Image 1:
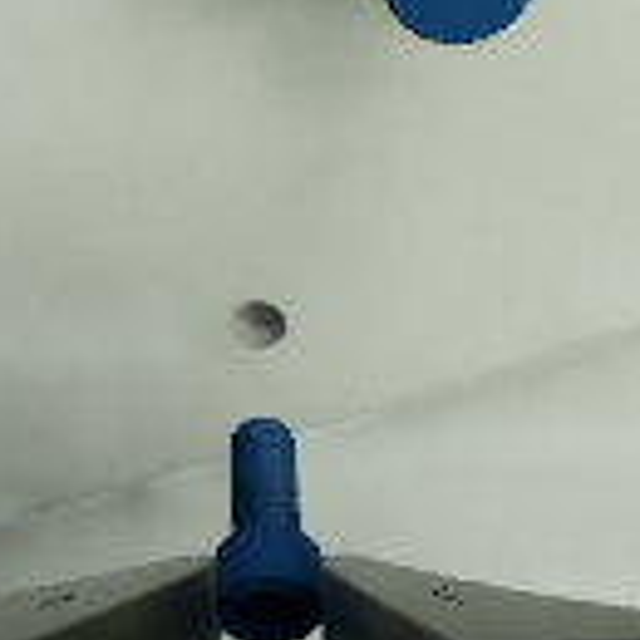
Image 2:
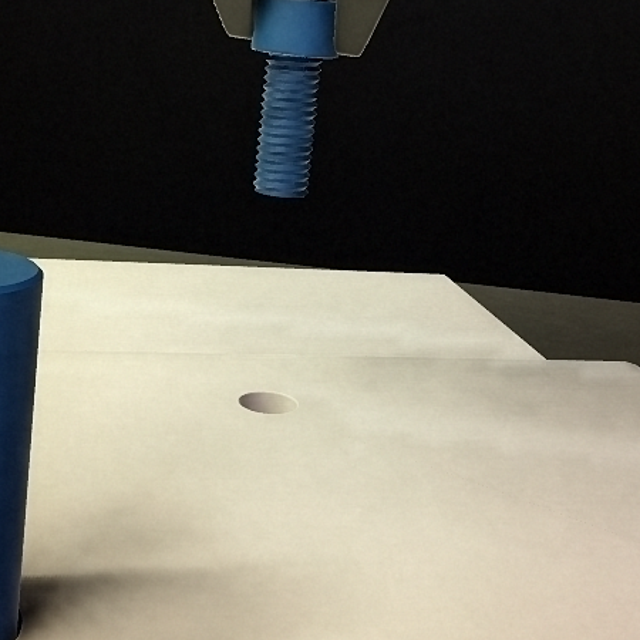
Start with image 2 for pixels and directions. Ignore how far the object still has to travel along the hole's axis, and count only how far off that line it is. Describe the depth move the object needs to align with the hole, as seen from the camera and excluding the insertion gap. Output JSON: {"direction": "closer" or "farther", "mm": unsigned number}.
{"direction": "farther", "mm": 7.8}
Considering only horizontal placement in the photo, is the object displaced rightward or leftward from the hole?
It's displaced leftward.
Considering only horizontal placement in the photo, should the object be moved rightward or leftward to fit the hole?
It should be moved rightward.
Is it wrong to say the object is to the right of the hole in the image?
Yes
